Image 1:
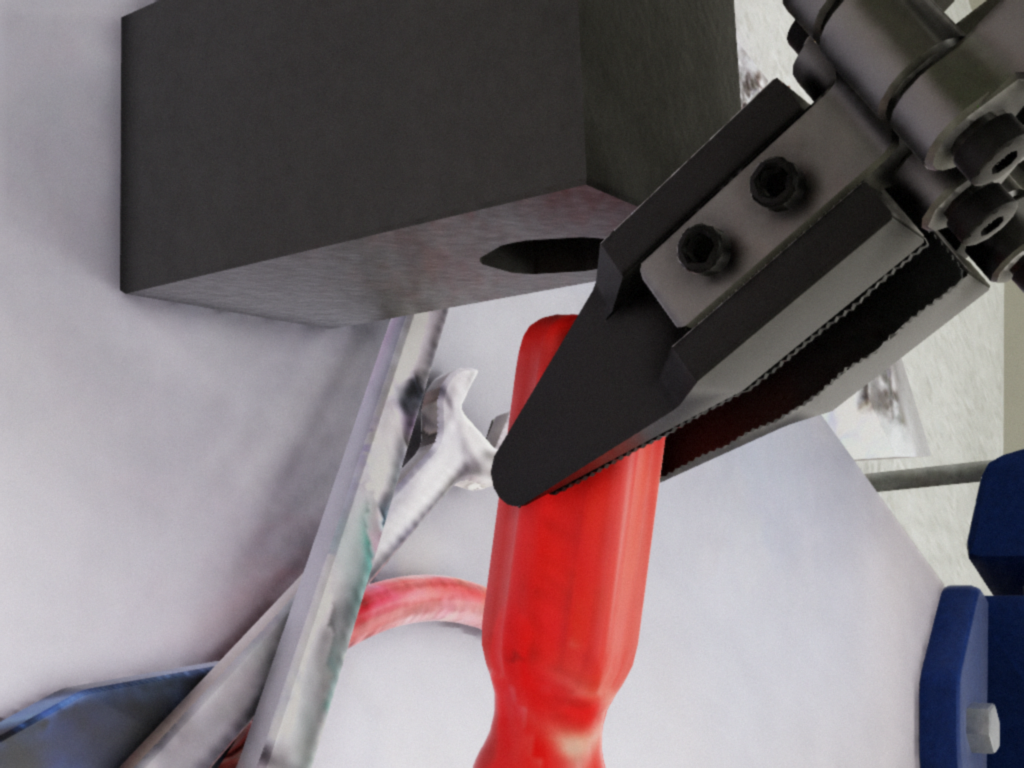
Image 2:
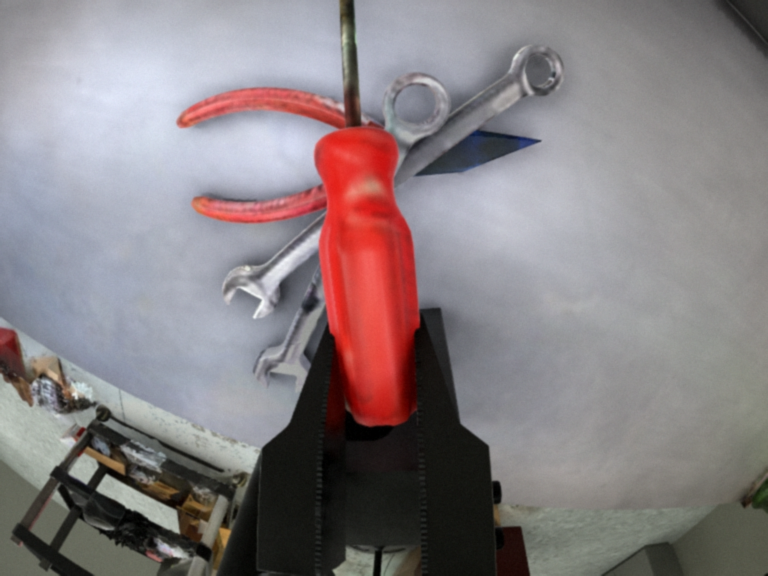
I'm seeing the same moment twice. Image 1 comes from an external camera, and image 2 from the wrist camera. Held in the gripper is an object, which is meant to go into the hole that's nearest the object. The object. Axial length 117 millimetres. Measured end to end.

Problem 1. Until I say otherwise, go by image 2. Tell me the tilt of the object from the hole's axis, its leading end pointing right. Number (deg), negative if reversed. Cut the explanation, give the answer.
-3
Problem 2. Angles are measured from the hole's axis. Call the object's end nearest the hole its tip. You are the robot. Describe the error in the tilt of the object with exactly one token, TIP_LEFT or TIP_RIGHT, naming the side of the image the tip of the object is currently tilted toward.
TIP_LEFT
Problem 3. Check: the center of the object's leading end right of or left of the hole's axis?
Right
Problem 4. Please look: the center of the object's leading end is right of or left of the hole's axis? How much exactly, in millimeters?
5 mm right
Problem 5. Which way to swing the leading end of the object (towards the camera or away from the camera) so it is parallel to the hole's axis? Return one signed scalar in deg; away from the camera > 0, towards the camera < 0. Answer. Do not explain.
12
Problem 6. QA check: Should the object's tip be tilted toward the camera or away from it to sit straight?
The tip should be tilted 12° away from the camera.
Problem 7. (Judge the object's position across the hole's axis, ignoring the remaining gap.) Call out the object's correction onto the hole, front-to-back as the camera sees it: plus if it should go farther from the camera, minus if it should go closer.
+13 mm
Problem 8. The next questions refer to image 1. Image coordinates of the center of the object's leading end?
[602, 318]
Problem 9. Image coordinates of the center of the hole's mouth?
[556, 256]
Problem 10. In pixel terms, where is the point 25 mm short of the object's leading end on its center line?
[575, 503]
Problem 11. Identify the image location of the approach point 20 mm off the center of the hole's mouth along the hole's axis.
[562, 392]
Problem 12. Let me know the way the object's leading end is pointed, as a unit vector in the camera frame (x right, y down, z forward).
[0.14, -0.99, 0.00]
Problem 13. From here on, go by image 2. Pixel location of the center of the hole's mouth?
[365, 414]
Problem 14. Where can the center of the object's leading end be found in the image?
[384, 413]
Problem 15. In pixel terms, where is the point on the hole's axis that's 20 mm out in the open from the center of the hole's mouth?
[355, 363]
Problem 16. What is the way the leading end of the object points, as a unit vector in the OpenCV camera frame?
[0.10, 0.97, 0.22]
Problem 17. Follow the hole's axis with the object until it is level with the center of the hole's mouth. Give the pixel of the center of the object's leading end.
[389, 442]
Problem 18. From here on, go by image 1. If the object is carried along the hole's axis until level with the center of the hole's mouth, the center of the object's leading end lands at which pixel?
[598, 232]
